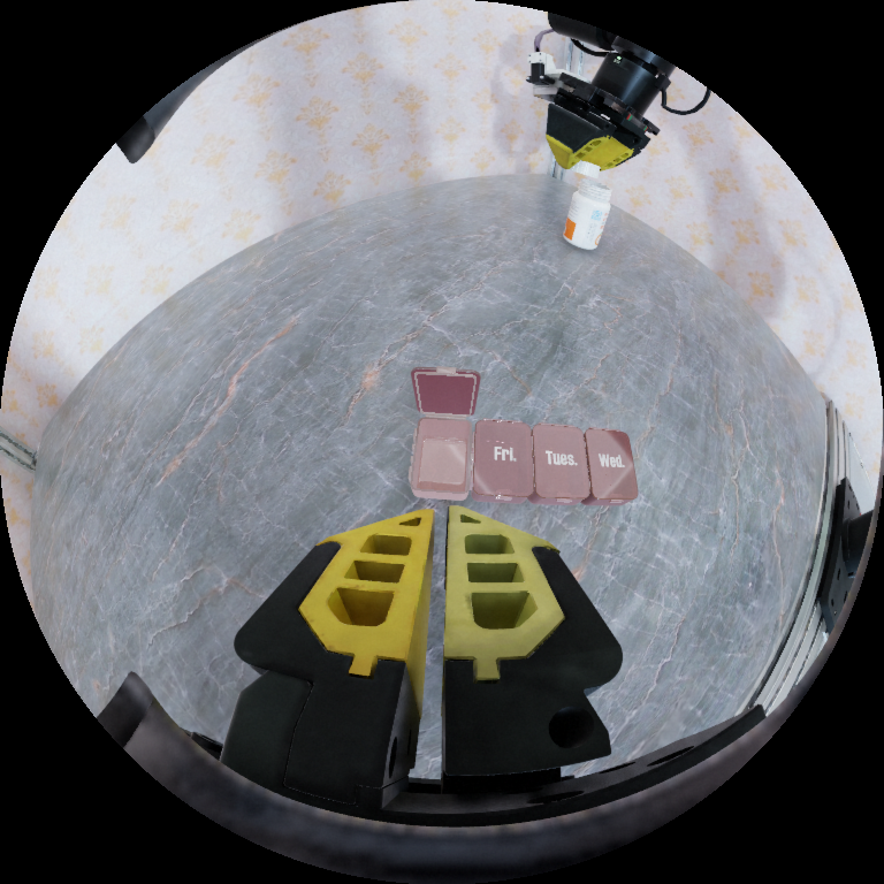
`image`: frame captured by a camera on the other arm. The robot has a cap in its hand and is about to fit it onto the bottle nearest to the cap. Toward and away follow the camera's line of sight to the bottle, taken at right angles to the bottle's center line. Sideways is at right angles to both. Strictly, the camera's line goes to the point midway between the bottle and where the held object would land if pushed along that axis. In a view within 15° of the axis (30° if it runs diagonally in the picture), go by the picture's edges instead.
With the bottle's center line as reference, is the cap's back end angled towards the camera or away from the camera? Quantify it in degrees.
Away, 8 degrees

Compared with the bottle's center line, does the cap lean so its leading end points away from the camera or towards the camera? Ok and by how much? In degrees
Towards, 8 degrees

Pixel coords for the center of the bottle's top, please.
(596, 184)

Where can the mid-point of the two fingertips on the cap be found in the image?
(574, 169)

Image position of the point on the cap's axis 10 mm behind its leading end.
(580, 164)

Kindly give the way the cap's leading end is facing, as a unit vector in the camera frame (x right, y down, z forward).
[-0.06, 0.55, 0.83]

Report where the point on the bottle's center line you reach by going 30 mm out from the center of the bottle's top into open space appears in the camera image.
(602, 160)

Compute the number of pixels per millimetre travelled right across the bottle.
0.9

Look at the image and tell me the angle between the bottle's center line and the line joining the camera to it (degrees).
79 degrees

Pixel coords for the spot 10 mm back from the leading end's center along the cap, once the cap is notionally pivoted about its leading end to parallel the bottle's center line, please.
(580, 164)

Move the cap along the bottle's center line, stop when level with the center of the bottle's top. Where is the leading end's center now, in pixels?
(576, 179)
